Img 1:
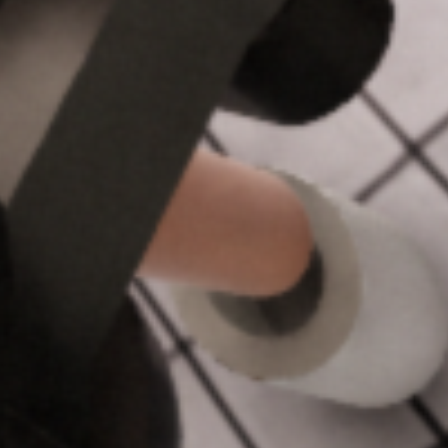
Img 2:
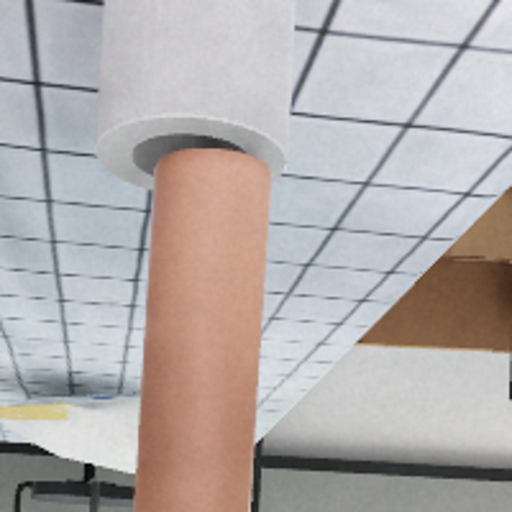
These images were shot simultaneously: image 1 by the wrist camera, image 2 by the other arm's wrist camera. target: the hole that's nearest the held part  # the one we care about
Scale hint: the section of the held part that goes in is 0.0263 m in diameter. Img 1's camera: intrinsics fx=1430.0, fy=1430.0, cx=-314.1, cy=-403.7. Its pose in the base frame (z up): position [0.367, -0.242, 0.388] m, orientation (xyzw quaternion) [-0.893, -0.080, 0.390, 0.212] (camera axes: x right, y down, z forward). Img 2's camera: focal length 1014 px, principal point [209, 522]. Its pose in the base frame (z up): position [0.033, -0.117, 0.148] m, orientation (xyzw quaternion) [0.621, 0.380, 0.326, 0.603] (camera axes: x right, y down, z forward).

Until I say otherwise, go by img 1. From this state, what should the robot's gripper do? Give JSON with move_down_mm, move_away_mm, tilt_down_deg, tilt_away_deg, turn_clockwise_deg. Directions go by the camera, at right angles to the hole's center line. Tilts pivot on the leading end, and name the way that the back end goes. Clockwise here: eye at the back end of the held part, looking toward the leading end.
{"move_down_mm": 6.8, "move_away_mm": -2.1, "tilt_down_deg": -2, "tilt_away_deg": 5, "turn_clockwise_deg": 0}
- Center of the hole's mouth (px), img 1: [260, 268]
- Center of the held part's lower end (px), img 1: [253, 231]
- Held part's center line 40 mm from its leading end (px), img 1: [182, 211]
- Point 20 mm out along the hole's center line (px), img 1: [220, 253]
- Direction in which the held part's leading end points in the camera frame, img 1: [0.62, 0.40, 0.68]
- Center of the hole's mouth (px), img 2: [191, 160]
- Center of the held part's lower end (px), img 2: [213, 165]
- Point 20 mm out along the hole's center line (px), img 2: [186, 247]
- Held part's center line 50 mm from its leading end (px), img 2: [201, 391]
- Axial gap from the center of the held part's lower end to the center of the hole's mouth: 2.8 mm
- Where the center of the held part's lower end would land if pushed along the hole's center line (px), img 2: [214, 152]
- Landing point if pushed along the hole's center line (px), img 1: [258, 233]
